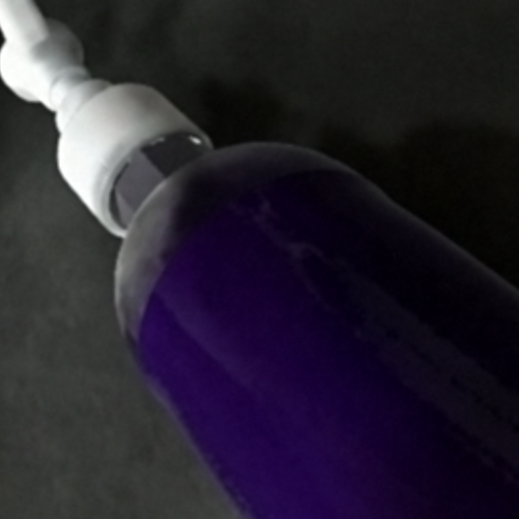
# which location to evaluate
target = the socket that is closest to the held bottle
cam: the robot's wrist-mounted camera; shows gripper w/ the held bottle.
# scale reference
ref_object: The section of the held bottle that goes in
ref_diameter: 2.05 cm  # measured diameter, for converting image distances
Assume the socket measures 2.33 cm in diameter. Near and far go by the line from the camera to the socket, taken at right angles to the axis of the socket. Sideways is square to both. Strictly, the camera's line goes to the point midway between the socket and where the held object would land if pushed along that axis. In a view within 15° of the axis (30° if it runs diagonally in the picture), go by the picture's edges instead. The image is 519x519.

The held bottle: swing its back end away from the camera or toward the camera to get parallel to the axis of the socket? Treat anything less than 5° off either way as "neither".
away
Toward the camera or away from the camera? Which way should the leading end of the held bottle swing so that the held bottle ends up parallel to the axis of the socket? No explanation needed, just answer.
toward
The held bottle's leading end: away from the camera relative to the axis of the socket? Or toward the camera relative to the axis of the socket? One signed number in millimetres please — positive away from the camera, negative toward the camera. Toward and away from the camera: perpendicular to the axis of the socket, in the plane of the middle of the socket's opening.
-6
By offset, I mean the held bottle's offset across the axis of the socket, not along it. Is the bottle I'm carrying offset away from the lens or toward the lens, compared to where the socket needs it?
It's offset toward the lens.
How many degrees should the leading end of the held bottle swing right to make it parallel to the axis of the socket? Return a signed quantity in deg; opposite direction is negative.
-1
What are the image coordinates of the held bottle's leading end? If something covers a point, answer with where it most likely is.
[166, 185]
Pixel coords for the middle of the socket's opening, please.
[159, 185]
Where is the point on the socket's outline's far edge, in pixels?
[185, 210]
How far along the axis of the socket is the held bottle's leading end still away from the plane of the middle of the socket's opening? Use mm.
6 mm
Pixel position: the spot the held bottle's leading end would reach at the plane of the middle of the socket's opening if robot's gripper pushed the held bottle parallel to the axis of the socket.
[150, 168]
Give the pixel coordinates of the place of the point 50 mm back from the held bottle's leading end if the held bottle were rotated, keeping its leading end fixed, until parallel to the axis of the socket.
[341, 356]
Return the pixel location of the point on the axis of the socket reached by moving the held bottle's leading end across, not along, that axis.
[176, 202]
